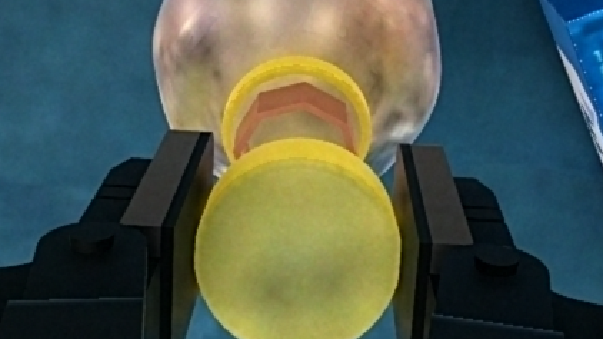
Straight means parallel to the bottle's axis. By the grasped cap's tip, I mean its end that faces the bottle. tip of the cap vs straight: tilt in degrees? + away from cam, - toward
+13°
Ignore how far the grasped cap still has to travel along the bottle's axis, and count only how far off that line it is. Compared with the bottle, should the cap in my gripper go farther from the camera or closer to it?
It should go farther from the camera.
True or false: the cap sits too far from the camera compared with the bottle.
False
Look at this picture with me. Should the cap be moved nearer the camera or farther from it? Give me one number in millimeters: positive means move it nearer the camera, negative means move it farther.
-7 mm
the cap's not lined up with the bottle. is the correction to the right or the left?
to the left
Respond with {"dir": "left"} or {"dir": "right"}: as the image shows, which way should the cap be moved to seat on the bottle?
{"dir": "left"}
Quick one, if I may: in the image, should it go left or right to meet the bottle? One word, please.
left
